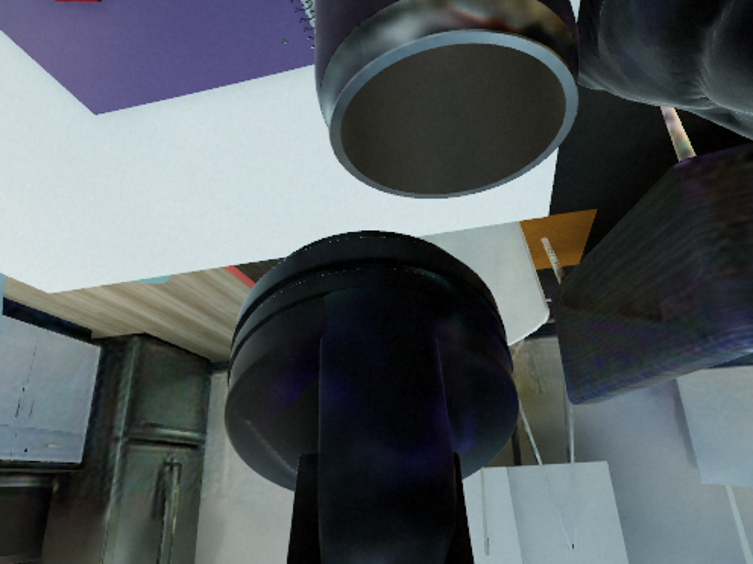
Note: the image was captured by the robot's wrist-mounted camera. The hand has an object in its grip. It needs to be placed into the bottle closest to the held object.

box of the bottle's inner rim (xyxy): [341, 43, 567, 194]
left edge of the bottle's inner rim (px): (341, 145)
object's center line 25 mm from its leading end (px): (371, 389)
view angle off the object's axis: 44.9 degrees
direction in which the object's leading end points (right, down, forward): [-0.05, -0.63, 0.77]
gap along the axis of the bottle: 55.4 mm
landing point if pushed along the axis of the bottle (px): (362, 174)

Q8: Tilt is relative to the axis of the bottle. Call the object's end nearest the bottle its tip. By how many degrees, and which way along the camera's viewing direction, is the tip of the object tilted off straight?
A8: 26.8° away from the camera

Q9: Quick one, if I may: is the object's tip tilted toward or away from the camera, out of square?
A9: Away

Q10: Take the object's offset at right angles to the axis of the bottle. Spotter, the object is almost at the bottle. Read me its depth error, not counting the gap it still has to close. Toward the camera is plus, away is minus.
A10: -17.0 mm

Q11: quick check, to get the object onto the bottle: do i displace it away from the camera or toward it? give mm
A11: toward the camera, 17.0 mm

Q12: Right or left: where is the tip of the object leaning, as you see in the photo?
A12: left

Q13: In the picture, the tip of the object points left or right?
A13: left
